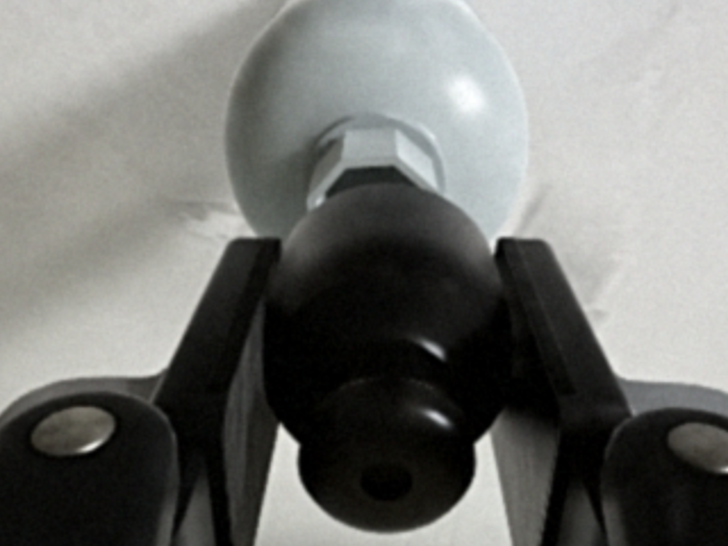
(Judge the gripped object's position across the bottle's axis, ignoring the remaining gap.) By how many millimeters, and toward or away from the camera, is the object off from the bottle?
3.1 mm toward the camera.
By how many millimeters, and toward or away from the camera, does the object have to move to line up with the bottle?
3.1 mm away from the camera.
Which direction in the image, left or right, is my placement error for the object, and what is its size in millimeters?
Right, 1.9 mm
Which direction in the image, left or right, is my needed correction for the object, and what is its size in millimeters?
Left, 1.9 mm
